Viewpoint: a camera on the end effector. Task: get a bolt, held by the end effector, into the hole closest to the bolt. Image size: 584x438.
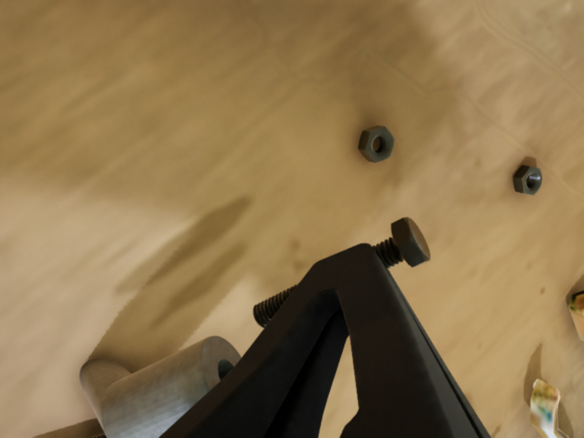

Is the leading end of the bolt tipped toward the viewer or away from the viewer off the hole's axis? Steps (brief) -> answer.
If it were straight, the bolt would be seen about 67° from end-on
It's seen about 63° from end-on
Its back end leans 67 - 63 = 4° toward the viewer, so its leading end points away from the viewer
So: Away
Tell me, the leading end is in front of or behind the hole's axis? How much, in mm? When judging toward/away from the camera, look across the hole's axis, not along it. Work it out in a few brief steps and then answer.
Leading end at [259, 317], hole at [229, 377]
Gap along the axis ≈ 13.1 mm
Pushed straight in, it lands at [213, 339]
Its miss has a component of 0.2 px away from the viewer
Scale that way ≈ 2.04 px/mm
Offset = 0.2 / 2.04 = 0.1 mm
So: Behind, 0.1 mm
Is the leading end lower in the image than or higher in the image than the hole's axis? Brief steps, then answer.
Leading end at [259, 317], hole at [229, 377]
Gap along the axis ≈ 13.1 mm
Pushed straight in, it lands at [213, 339]
Its miss has a component of 41.5 px toward the top of the picture
Scale that way ≈ 4.35 px/mm
Offset = 41.5 / 4.35 = 9.5 mm
So: Higher
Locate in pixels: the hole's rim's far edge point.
[237, 373]
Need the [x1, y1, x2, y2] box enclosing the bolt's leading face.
[251, 305, 267, 329]
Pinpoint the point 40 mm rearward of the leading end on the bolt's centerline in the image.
[415, 240]
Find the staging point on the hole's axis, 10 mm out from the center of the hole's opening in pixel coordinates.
[265, 361]
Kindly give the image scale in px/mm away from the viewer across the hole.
2.1
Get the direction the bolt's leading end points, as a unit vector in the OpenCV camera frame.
[-0.82, 0.45, 0.35]
